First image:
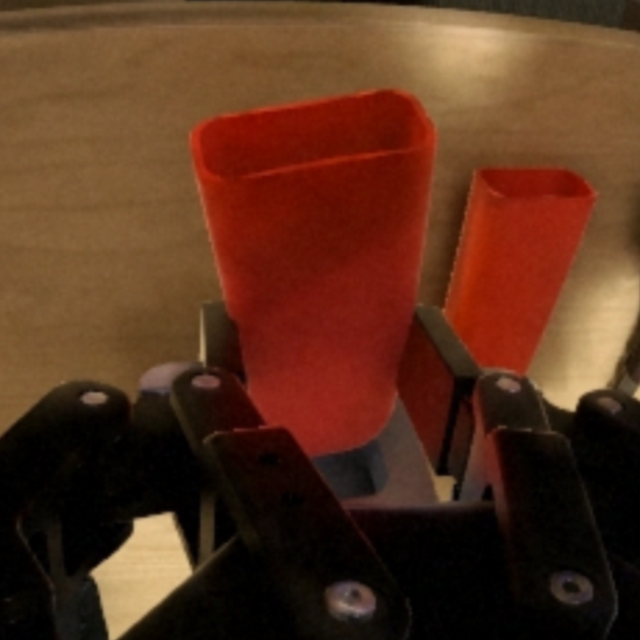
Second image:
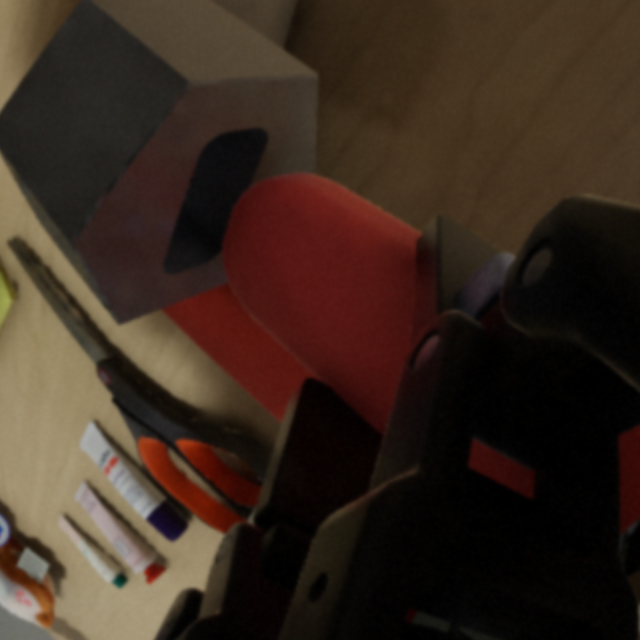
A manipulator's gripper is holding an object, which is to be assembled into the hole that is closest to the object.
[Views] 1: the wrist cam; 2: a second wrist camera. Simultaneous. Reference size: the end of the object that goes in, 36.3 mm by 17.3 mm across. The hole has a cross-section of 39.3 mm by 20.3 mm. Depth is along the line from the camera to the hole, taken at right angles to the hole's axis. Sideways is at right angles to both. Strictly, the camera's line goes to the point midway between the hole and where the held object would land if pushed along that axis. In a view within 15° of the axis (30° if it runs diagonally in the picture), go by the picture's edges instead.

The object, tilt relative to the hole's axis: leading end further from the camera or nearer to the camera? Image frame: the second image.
Further
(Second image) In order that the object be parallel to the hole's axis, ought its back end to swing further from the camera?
Yes
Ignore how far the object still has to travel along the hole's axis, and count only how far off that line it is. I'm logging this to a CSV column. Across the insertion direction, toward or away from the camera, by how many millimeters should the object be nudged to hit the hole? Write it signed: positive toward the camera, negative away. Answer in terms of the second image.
10.0
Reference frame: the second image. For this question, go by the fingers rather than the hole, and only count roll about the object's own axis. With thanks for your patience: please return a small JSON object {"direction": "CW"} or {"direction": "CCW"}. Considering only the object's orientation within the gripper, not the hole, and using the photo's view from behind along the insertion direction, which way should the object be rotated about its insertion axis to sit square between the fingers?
{"direction": "CW"}
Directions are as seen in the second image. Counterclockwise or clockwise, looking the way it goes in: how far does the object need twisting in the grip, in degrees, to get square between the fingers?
clockwise, 7 degrees
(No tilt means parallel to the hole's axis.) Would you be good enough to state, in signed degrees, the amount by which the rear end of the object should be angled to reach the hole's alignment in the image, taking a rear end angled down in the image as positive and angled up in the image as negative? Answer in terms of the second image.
+5°
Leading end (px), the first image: (324, 433)
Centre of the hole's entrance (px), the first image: (316, 470)
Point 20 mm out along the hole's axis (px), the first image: (323, 435)
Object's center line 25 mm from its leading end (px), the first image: (323, 385)
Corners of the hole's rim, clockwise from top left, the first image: (240, 449), (375, 428), (393, 491), (253, 515)
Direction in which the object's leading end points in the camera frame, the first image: [0.18, 0.57, 0.80]
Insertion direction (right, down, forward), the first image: [0.08, 0.57, 0.82]
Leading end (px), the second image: (246, 216)
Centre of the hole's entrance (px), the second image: (214, 204)
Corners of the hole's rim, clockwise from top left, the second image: (205, 135), (275, 125), (221, 257), (158, 280)
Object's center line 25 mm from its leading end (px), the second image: (325, 276)
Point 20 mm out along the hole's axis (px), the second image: (273, 261)
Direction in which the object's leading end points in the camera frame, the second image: [-0.74, -0.54, 0.39]
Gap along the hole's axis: 2.7 mm
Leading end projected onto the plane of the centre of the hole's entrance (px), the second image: (238, 209)
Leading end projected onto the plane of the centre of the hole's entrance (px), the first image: (323, 438)
